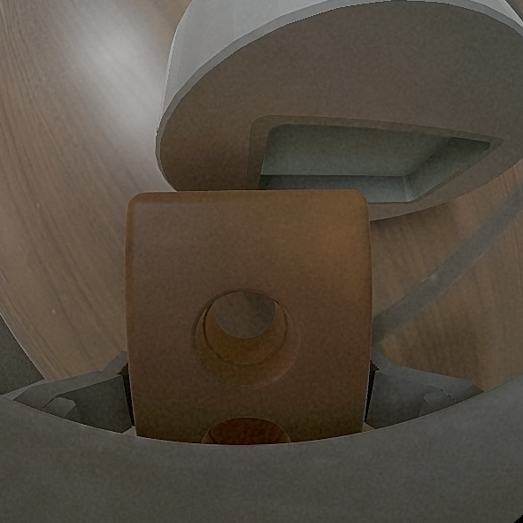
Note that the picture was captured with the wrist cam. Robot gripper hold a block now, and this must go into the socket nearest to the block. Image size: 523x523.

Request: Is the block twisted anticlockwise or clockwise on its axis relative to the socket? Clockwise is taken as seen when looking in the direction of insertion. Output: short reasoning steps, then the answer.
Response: Across its leading end, its midline runs from (154, 206) to (338, 203)
Matched to the socket, that would run from (153, 206) to (338, 204)
So it's rolled about 2° anticlockwise
Final answer: Anticlockwise

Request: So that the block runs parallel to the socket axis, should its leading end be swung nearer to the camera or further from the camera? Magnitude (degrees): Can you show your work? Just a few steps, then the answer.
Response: If it were straight, the block would be seen about 72° from end-on
It's seen about 79° from end-on
Its tail end leans 79 - 72 = 7° further from the camera, so its leading end points nearer to the camera
Final answer: 7 deg further

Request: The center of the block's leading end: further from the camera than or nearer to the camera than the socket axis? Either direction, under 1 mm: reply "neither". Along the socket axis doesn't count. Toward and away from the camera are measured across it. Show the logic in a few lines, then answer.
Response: Leading end at (247, 205), socket at (368, 175)
Gap along the axis ≈ 5.0 mm
Pushed straight in, it lands at (246, 188)
Its miss has a component of 0.1 px further from the camera
Scale that way ≈ 1.41 px/mm
Offset = 0.1 / 1.41 = 0.1 mm
Final answer: neither

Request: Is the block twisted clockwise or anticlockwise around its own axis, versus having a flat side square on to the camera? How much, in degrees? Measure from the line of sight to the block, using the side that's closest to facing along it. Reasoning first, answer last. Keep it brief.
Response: Across its leading end, its midline runs from (154, 206) to (338, 203)
Square to the camera, that would run from (154, 206) to (339, 203)
So it's rolled about 1° clockwise
Final answer: 1 deg clockwise

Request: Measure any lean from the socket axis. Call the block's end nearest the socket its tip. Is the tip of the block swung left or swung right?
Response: It's swung right.

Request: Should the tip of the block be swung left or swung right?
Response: It should be swung left.

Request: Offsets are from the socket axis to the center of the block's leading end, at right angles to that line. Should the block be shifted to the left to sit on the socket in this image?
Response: No

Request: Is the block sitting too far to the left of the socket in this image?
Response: Yes

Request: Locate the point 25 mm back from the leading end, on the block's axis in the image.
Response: (248, 298)

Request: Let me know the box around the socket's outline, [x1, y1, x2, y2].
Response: [254, 123, 494, 203]

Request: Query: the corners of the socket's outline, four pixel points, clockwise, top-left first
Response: (270, 123), (494, 143), (412, 201), (254, 203)

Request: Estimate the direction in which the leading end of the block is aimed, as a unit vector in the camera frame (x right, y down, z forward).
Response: [-0.01, -0.98, 0.19]
